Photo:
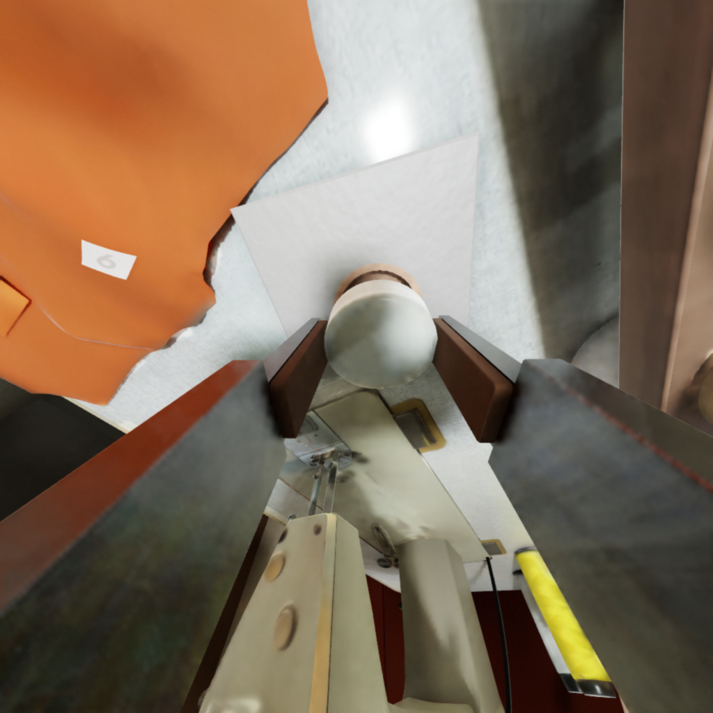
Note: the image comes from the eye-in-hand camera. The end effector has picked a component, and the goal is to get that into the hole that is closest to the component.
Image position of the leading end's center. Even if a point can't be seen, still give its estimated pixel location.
(378, 328)
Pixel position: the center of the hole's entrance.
(377, 311)
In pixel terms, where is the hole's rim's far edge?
(380, 344)
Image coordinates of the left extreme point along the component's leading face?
(330, 332)
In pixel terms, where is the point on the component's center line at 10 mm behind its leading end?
(379, 341)
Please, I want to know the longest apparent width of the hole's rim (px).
77
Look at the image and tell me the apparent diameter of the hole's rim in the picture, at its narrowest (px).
73
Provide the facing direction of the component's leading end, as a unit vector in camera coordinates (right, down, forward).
[0.04, -0.62, 0.78]
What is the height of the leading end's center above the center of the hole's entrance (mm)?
32
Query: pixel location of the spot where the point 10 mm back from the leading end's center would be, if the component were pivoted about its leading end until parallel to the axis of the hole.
(378, 339)
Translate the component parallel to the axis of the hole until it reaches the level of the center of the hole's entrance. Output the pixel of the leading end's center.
(376, 303)
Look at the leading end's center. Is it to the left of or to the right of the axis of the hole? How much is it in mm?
0 mm
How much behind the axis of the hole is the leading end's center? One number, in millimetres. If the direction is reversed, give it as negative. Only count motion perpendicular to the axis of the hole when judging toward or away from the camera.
-4
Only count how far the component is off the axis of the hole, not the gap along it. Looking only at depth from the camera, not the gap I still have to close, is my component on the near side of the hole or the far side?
It's on the near side.
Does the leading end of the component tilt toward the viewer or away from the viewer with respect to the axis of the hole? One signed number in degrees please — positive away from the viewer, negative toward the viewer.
-6.0
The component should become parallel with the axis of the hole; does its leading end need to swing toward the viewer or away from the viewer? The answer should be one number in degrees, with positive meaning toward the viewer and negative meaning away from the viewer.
-6.0
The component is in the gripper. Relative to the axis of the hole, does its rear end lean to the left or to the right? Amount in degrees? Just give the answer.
0.0°
